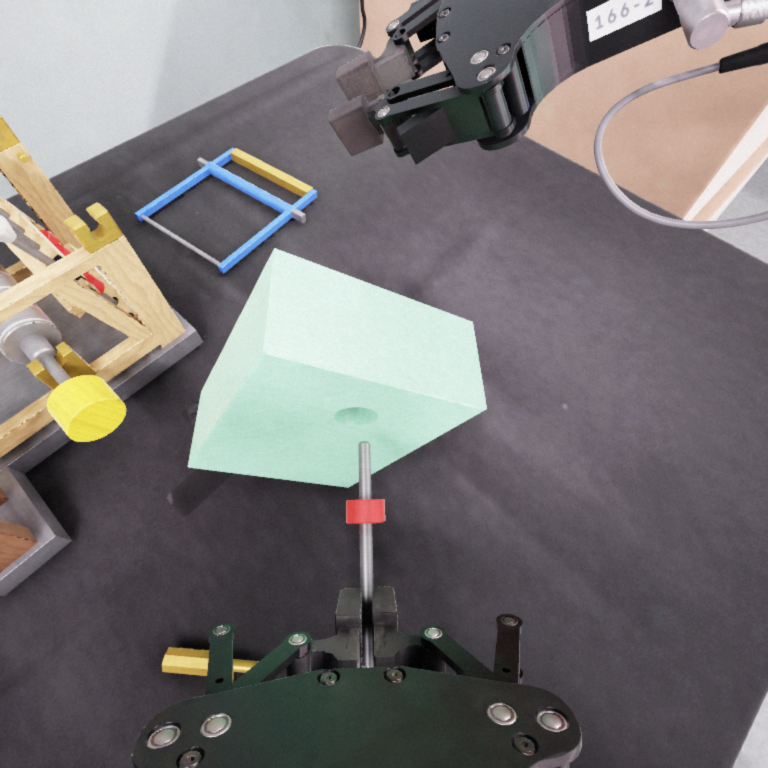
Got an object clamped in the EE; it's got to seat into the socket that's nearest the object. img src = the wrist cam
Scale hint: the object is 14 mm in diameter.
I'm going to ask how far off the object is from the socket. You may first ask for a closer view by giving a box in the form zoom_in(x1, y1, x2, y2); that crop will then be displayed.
zoom_in(270, 390, 480, 600)
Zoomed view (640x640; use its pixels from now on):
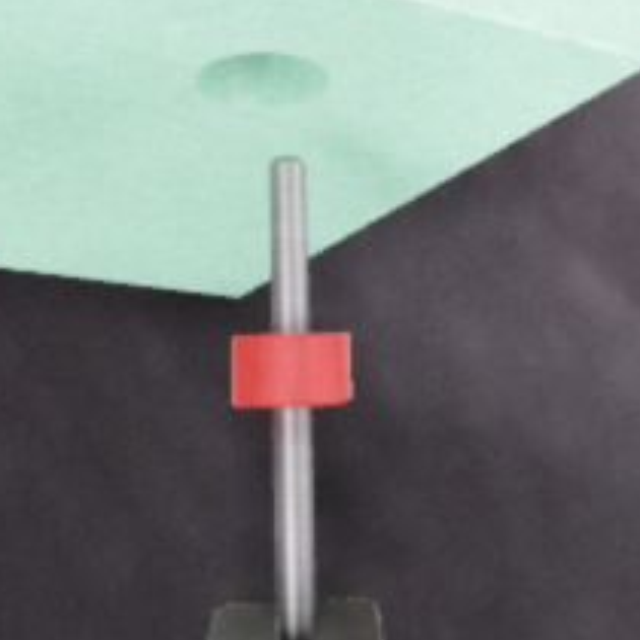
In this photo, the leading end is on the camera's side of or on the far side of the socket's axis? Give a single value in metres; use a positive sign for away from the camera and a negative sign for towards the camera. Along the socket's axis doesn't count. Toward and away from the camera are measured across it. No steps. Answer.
-0.0010
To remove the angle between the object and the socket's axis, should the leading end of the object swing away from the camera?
Yes
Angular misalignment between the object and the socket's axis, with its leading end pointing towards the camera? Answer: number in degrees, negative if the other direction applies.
14.2
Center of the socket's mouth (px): [262, 81]
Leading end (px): [287, 157]
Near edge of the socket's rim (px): [261, 52]
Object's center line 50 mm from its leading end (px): [295, 597]
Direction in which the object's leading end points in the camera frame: [-0.03, -0.97, 0.25]
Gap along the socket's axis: 0.0107 m
